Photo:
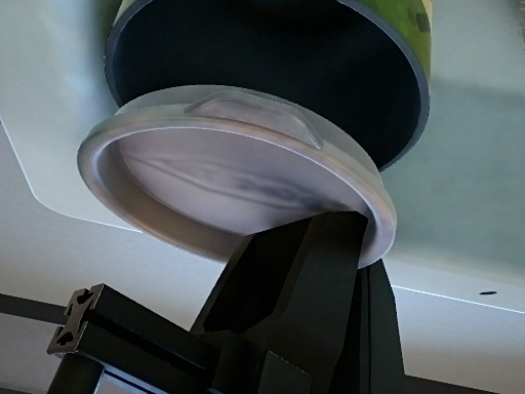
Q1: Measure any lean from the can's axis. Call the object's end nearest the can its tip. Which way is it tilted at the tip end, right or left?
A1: right

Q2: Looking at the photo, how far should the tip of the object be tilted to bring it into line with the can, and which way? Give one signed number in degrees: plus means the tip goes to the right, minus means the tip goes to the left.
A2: -3.3°

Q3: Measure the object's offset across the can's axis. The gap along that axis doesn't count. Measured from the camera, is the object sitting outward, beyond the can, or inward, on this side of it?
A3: Outward

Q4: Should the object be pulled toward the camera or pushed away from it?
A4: pulled

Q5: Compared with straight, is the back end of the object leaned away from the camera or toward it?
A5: Away from the camera

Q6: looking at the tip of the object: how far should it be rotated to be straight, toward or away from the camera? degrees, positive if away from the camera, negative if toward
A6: +4.1°

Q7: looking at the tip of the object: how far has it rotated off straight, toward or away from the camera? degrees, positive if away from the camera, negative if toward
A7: -4.1°

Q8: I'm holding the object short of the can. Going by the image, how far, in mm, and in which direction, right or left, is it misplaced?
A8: 0.7 mm, left
